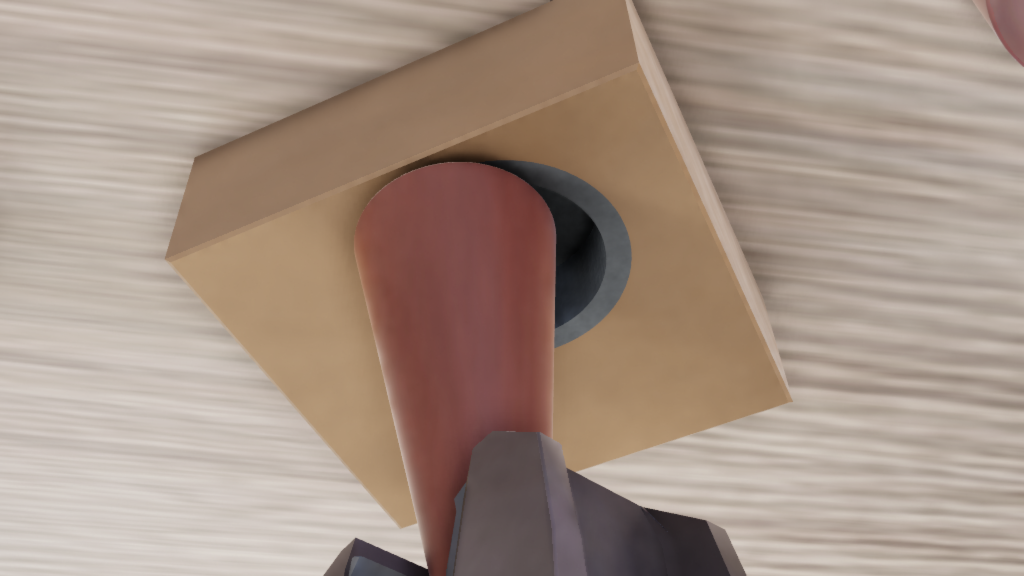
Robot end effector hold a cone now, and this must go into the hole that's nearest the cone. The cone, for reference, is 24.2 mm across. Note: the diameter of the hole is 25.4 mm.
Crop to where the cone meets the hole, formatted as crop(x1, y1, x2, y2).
crop(240, 60, 710, 530)
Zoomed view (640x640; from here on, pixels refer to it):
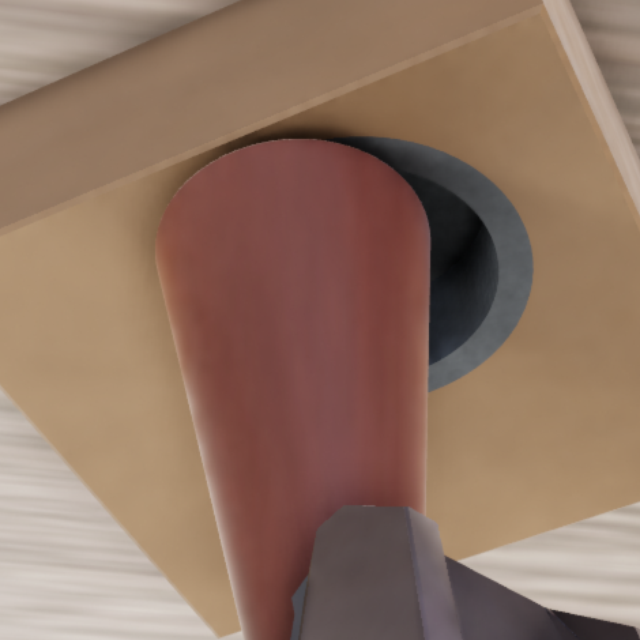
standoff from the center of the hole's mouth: 1.3 mm
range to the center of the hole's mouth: 14.6 cm
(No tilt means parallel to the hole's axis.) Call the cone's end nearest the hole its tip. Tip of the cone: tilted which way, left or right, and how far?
4° to the left
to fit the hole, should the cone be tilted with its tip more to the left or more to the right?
right
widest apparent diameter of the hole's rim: 279 px
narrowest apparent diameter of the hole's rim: 213 px
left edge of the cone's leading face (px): [155, 255]
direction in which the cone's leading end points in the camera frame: [-0.10, -0.67, 0.73]
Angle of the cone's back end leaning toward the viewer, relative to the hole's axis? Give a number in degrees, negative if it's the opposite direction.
-1
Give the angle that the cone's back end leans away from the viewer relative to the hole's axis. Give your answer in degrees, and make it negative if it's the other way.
1
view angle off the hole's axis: 40°
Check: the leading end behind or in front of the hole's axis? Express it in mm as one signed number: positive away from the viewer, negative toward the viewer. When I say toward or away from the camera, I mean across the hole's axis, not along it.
-5.0
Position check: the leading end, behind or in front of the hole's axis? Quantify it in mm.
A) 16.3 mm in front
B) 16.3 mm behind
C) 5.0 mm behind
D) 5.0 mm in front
D
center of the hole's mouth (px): [359, 280]
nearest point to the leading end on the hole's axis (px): [359, 289]
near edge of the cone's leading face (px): [289, 136]
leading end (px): [293, 247]
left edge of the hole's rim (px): [219, 282]
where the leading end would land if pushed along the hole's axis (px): [293, 237]
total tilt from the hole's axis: 4°
